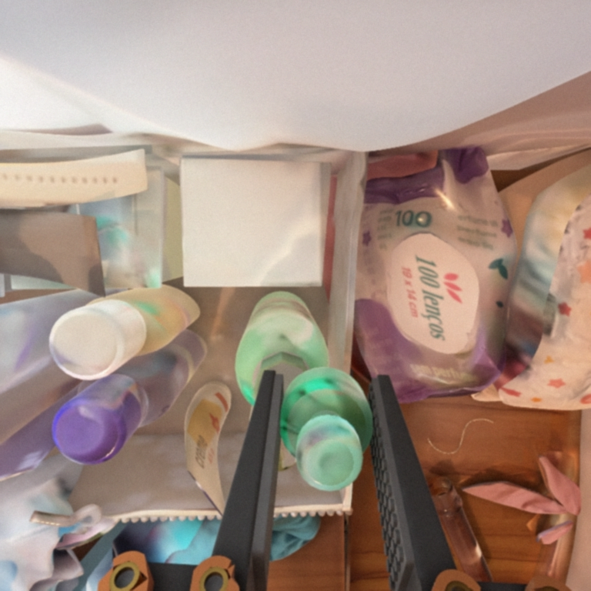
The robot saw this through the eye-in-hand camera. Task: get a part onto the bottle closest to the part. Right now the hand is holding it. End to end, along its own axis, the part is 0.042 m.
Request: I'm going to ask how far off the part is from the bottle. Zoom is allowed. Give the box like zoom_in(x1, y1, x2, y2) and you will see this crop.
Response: zoom_in(160, 280, 400, 520)
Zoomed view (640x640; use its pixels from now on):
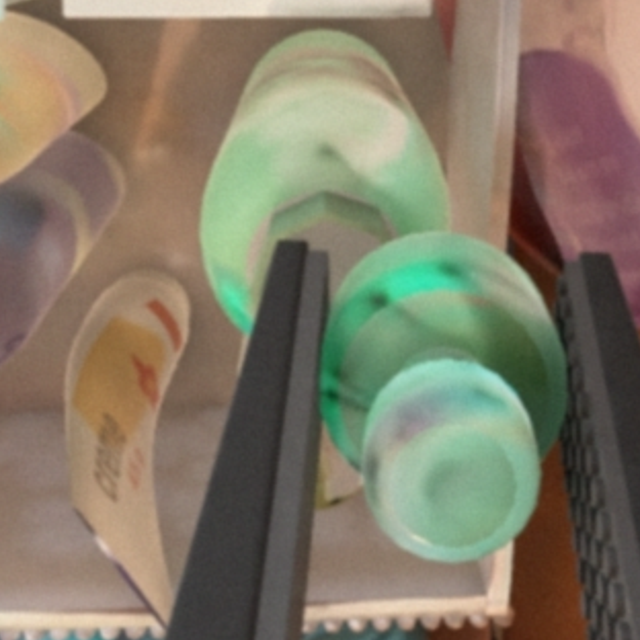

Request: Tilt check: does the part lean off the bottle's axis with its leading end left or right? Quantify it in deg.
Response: 4° right

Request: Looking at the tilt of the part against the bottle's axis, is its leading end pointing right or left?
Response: Right

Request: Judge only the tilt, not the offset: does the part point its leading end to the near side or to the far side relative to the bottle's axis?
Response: Far side

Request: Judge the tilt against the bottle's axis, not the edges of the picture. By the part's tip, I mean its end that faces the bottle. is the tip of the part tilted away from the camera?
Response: yes

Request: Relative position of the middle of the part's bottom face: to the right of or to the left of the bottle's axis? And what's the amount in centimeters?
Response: 1.58 cm right

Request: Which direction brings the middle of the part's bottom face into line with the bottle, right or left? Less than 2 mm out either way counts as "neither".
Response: Left
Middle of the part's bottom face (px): [437, 342]
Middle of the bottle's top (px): [330, 288]
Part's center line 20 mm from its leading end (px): [443, 399]
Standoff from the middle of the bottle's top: 2.88 cm
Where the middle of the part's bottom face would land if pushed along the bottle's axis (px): [418, 274]
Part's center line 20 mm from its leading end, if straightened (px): [456, 406]
